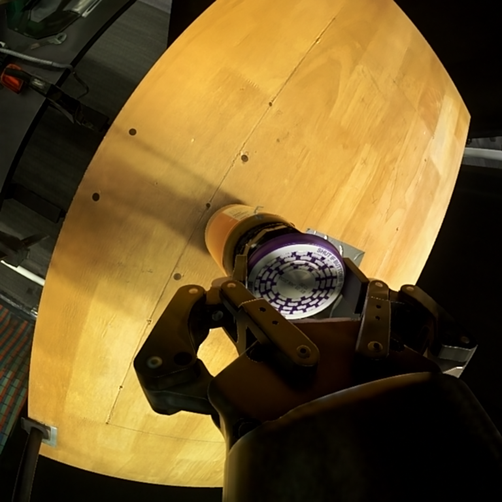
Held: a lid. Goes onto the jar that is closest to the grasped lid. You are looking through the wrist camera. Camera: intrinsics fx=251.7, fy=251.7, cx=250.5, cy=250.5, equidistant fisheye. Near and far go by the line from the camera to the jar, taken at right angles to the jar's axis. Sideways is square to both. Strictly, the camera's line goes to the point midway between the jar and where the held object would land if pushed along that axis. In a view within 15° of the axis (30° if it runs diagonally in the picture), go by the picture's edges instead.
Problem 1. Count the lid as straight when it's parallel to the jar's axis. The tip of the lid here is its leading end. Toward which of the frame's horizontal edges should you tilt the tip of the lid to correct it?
Toward the bottom edge
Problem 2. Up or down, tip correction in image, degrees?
Down 25.8°
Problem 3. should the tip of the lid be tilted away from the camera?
no
